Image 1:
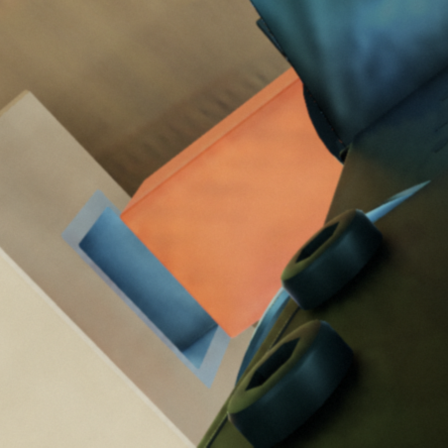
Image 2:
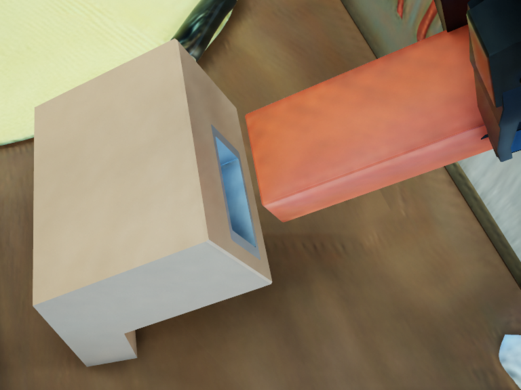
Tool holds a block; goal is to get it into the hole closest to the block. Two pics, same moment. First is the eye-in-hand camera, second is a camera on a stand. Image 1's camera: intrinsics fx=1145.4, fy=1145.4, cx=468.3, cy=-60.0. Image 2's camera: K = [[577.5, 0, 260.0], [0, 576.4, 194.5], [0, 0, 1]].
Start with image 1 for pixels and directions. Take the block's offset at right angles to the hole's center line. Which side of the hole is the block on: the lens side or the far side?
the lens side
